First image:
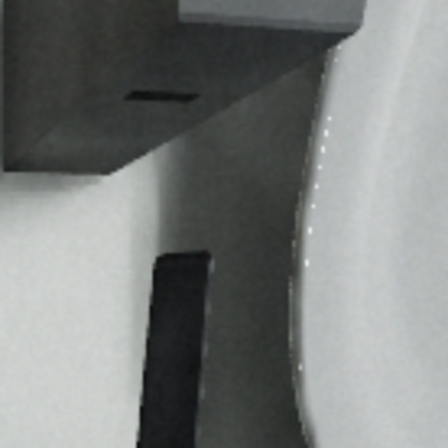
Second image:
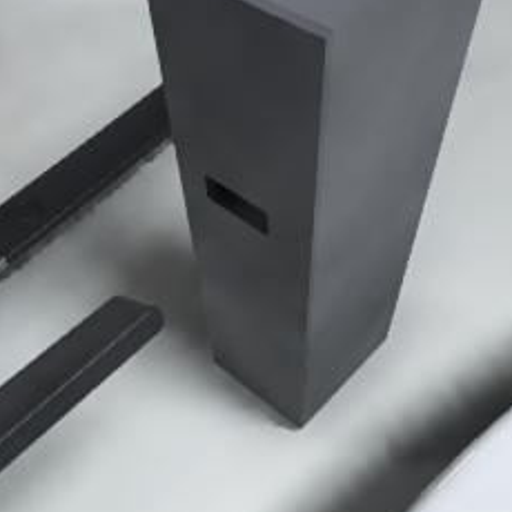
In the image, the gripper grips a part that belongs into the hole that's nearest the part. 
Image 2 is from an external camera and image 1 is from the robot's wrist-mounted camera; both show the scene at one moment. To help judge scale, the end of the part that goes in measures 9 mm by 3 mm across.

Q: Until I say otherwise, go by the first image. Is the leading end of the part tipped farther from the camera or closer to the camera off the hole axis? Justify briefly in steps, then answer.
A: If it were straight, the part would be seen about 85° from end-on
It's seen about 81° from end-on
Its back end leans 85 - 81 = 4° closer to the camera, so its leading end points farther from the camera
Answer: farther
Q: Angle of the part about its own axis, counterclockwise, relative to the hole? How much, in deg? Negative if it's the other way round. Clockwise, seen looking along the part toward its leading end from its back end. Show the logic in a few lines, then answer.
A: Across its leading end, its midline runs from (155, 254) to (213, 250)
Matched to the hole, that would run from (157, 251) to (210, 253)
So it's rolled about 30° counterclockwise
Answer: 30
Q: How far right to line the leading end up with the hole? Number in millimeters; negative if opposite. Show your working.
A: Leading end at (184, 252), hole at (162, 96)
Gap along the axis ≈ 18.5 mm
Pushed straight in, it lands at (199, 90)
Its miss has a component of 36.4 px right
Scale that way ≈ 7.41 px/mm
Offset = 36.4 / 7.41 = 4.9 mm
Answer: -4.9
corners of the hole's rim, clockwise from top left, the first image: (122, 99), (133, 90), (203, 94), (190, 102)
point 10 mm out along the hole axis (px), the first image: (155, 185)
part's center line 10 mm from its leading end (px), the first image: (177, 330)
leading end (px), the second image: (146, 304)
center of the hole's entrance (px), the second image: (236, 205)
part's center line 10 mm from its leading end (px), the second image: (76, 362)
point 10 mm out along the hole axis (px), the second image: (179, 257)
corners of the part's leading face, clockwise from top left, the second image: (121, 288), (160, 300), (172, 322), (133, 308)
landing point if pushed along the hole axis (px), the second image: (259, 200)
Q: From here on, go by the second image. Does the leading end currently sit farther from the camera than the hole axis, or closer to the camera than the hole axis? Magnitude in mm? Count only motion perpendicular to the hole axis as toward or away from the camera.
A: 5.1 mm closer
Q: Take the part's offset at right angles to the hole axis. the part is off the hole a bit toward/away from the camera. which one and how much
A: toward, 5.1 mm
